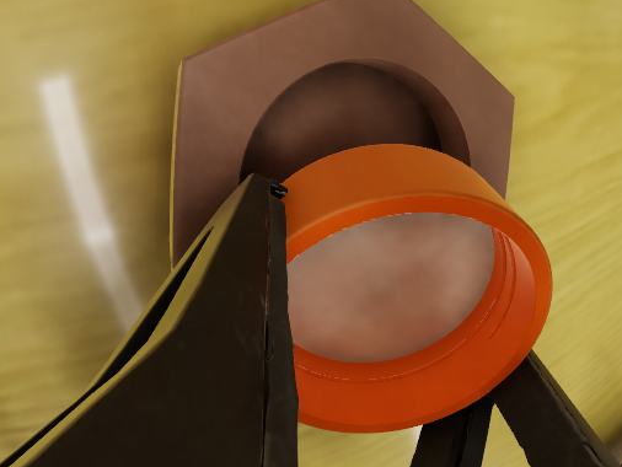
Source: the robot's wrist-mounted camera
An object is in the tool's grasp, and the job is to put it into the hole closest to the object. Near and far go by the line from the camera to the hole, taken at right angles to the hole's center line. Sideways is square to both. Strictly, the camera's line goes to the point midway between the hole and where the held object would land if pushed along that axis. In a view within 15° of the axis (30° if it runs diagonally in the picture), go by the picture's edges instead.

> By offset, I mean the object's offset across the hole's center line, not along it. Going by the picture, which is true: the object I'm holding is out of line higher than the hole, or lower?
lower

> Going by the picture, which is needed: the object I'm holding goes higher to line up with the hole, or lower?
higher

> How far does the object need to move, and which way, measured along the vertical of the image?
12.4 mm toward the top

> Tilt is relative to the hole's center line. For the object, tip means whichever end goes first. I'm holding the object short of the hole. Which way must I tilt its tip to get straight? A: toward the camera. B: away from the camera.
A

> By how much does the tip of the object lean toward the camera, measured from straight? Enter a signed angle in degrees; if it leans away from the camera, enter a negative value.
-4°

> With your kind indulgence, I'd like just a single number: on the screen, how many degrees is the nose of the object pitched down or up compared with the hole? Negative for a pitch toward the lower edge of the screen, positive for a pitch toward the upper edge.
+20°
